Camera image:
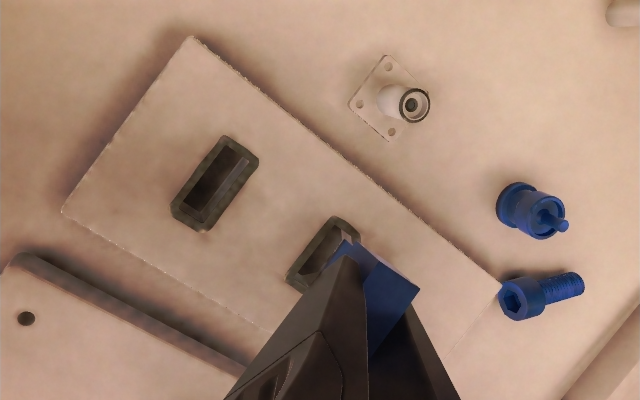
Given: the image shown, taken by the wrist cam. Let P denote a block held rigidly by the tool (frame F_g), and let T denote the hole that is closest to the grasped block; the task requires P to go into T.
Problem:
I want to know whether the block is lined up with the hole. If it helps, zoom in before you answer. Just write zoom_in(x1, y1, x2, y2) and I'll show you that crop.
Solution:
zoom_in(230, 180, 400, 350)
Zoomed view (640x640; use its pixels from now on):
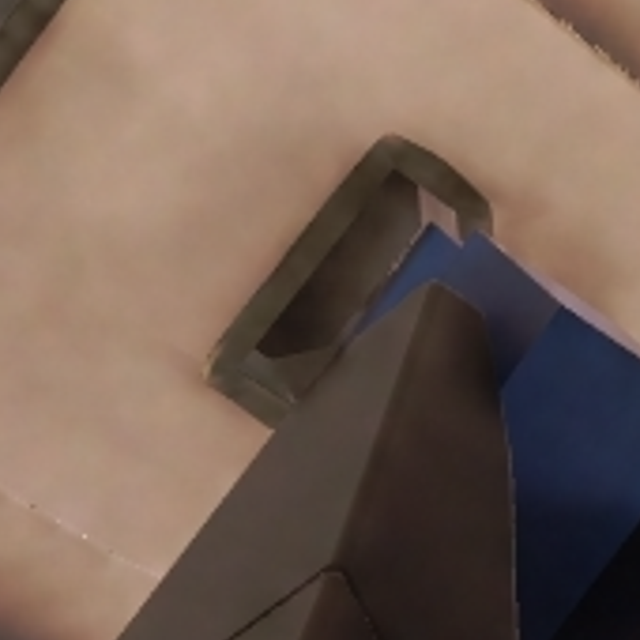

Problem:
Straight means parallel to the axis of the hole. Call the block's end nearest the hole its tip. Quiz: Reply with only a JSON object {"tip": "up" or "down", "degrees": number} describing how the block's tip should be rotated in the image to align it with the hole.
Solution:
{"tip": "up", "degrees": 5}

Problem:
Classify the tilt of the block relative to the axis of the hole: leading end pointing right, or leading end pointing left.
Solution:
right

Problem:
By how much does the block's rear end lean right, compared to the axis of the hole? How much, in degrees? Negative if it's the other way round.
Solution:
-2

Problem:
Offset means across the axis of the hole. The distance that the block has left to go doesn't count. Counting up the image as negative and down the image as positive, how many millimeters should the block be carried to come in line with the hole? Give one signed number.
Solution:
-1 mm

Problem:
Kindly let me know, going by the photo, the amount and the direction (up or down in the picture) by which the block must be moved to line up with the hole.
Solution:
Up, 1 mm

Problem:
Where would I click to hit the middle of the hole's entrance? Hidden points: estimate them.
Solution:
[365, 303]

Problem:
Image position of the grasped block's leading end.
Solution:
[405, 357]

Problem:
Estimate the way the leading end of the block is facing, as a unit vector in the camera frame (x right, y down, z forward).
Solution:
[-0.24, -0.19, 0.95]

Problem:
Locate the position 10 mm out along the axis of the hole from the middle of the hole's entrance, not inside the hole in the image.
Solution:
[409, 360]

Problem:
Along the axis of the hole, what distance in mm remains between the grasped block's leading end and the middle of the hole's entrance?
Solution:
8 mm

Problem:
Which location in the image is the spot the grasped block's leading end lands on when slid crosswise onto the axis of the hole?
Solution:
[401, 350]

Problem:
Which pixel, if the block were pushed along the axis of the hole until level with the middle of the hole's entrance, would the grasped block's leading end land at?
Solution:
[369, 310]
